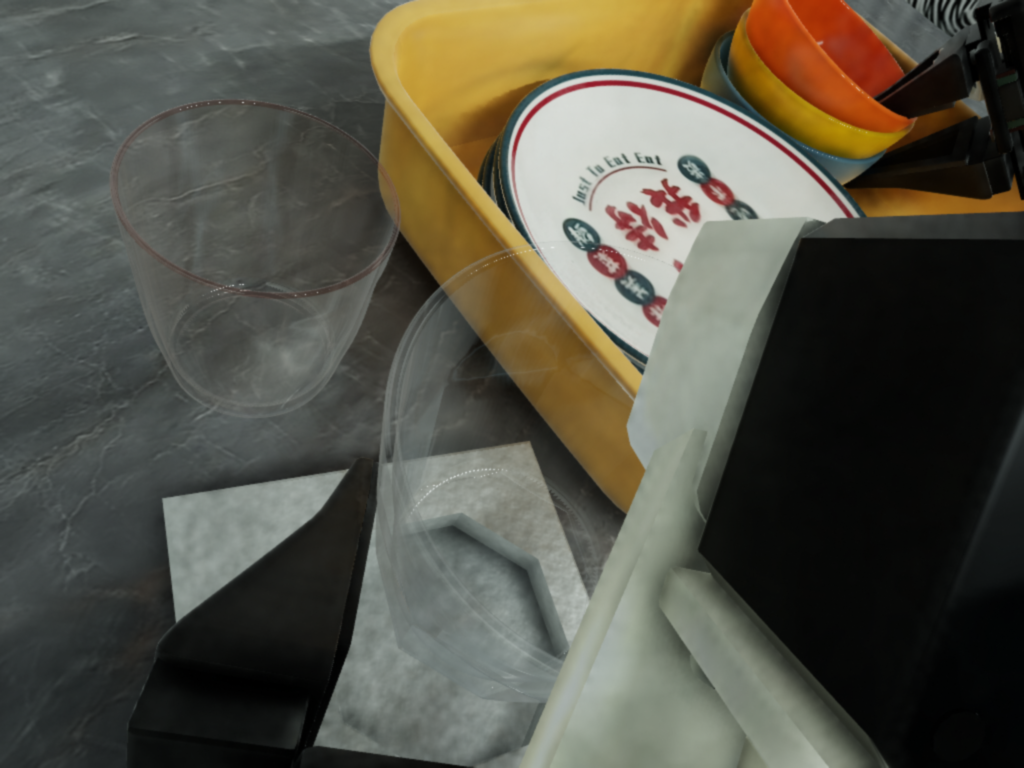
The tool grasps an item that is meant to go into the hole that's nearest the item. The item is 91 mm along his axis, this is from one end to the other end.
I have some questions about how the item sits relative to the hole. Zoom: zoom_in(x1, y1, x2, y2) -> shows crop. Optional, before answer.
zoom_in(110, 178, 700, 768)
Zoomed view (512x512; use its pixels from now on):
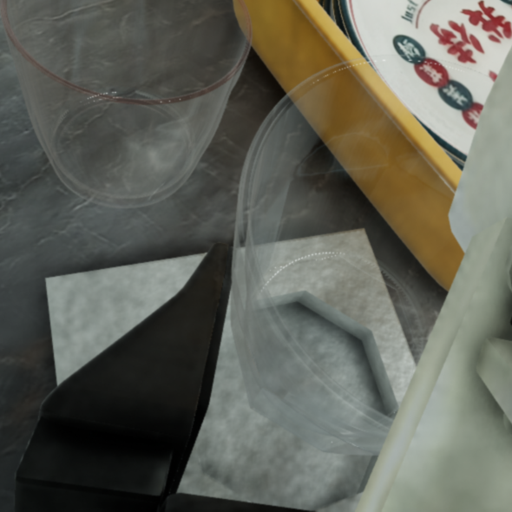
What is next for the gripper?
Tilt the item's tail end 2 degrees right and 4 degrees up in the image, pivoting on its leading end. Move the item 8 mm left and 13 mm down in the image. Then slide it straight in.
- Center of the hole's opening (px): (295, 393)
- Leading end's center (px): (329, 344)
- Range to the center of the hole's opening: 20.5 cm
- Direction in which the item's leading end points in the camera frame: [-0.29, 0.49, 0.82]
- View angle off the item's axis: 22 degrees
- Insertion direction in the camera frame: [-0.33, 0.54, 0.78]
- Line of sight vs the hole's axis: 21 degrees
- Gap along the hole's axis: 10 mm
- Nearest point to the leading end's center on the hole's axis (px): (304, 384)
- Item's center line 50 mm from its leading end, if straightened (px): (390, 279)
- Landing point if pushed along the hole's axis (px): (319, 354)
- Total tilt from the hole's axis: 5 degrees
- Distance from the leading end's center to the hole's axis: 15 mm
